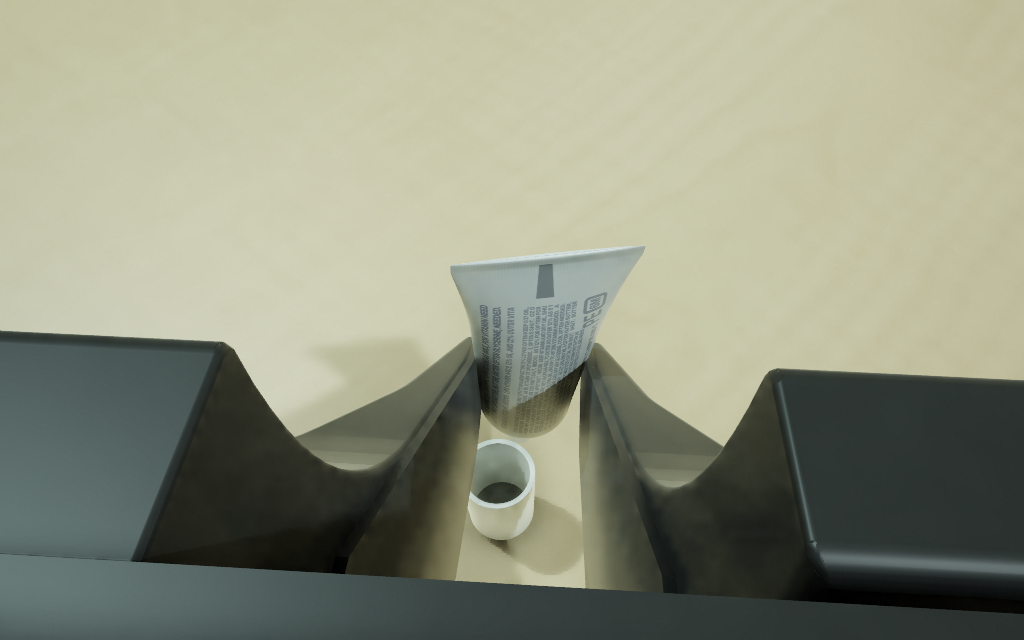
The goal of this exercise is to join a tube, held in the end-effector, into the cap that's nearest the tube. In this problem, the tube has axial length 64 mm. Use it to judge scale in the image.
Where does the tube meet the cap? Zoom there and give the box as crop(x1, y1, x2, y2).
crop(390, 290, 680, 580)
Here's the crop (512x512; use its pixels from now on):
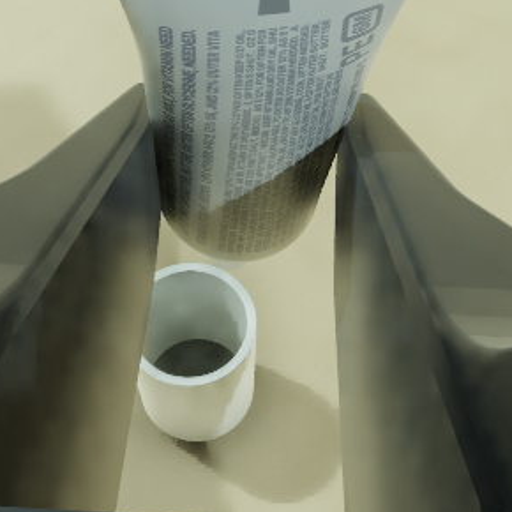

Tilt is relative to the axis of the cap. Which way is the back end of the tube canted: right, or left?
It's canted right.

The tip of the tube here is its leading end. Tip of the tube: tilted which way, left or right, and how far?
4° to the left

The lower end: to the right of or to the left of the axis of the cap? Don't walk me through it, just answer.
right

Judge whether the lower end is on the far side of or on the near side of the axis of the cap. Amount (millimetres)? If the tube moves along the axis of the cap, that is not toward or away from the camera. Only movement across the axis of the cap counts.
2 mm to the far side

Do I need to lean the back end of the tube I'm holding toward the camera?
No.

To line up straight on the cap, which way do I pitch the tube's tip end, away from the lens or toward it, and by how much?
Toward the lens, 8°
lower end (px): (229, 240)
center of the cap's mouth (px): (189, 323)
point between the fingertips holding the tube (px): (244, 121)
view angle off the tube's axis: 20°
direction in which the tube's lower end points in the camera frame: [-0.05, 0.44, 0.90]
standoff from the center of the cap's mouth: 15 mm
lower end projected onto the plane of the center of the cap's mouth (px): (232, 301)
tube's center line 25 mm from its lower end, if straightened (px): (224, 115)
